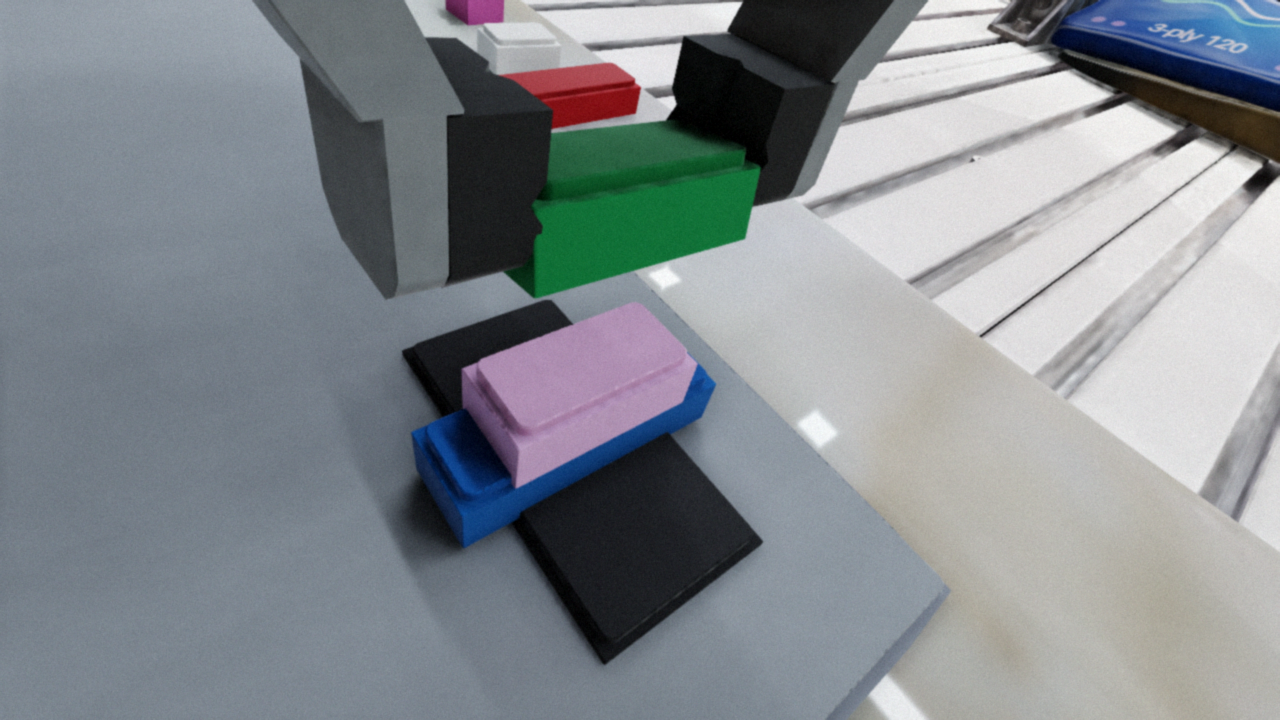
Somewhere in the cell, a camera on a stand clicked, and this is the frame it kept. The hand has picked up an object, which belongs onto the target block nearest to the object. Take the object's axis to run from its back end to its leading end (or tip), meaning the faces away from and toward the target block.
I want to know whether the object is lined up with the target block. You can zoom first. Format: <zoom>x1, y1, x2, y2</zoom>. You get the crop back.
<zoom>380, 0, 890, 510</zoom>
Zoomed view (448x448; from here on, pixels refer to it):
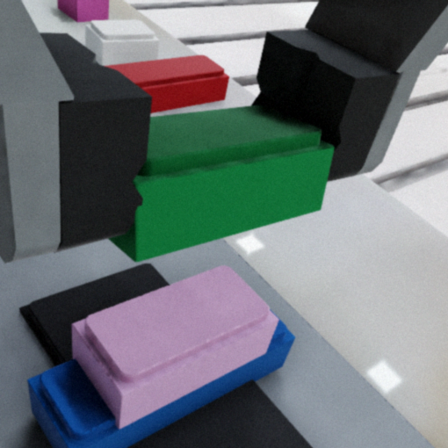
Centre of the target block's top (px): [182, 313]
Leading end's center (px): [205, 209]
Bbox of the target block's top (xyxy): [79, 261, 275, 380]
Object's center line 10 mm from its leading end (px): [210, 139]
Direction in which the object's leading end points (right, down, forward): [-0.10, 0.81, 0.58]
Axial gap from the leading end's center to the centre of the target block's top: 19.6 mm
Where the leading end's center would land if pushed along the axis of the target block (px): [186, 303]

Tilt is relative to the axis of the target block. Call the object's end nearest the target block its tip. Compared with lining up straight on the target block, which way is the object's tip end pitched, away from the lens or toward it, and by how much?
Toward the lens, 11°

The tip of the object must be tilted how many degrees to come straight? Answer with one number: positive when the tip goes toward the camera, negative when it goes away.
-11°

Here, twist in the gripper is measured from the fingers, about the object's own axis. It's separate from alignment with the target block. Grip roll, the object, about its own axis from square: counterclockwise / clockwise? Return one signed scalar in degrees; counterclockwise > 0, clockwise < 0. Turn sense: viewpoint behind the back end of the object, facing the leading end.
-1

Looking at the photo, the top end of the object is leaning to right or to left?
left

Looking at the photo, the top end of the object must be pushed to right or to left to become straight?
right

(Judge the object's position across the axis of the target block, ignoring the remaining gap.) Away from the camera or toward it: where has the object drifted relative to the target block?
Away from it

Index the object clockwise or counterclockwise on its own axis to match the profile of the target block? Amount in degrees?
Counterclockwise, 1°

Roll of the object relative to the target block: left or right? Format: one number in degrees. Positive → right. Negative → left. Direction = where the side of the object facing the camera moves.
-1
